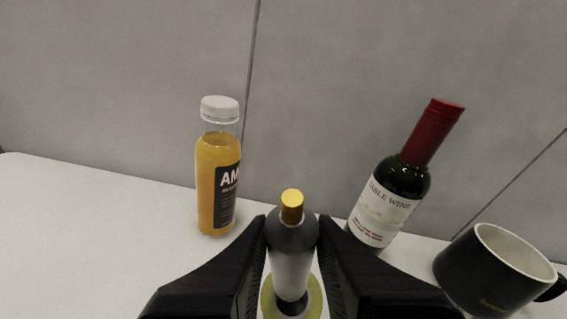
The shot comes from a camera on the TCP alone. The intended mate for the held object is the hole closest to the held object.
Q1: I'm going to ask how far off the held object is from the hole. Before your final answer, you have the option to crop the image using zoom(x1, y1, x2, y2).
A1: zoom(230, 189, 360, 319)
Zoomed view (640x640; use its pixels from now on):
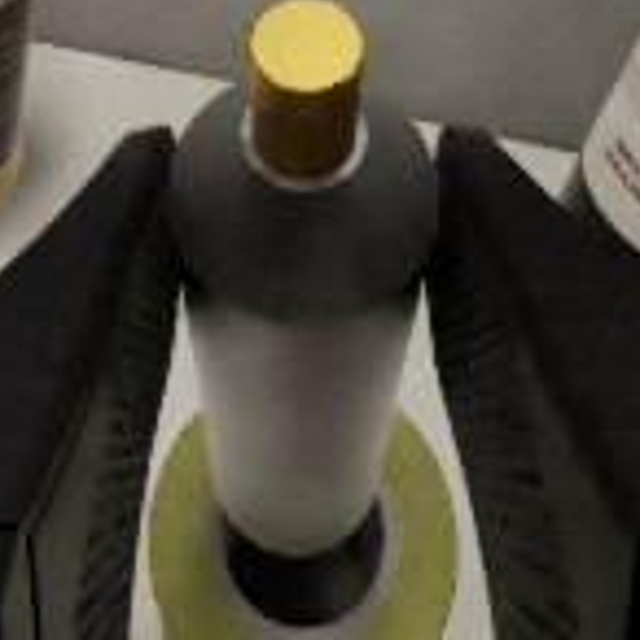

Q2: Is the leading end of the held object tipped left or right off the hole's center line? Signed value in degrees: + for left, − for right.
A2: -1

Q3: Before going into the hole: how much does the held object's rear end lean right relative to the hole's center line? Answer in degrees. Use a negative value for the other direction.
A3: -1

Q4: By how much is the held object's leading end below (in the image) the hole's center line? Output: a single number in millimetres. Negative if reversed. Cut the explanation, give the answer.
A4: -7

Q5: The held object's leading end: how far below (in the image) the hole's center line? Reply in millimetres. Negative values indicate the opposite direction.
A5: -7

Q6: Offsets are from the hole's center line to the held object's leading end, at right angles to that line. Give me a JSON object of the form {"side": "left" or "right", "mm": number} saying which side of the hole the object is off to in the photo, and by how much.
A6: {"side": "left", "mm": 1}

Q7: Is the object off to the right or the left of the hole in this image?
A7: The left
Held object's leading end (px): [295, 460]
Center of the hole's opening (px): [302, 528]
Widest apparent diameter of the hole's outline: 191 px
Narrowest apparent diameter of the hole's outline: 163 px
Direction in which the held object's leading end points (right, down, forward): [0.01, 0.71, 0.70]

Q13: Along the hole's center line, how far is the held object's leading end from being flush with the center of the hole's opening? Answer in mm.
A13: Unclear when looking along the axis: probably 6 to 29 mm. A look from the side would help.
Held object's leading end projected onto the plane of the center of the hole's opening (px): [293, 484]
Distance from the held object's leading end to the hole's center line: 7 mm
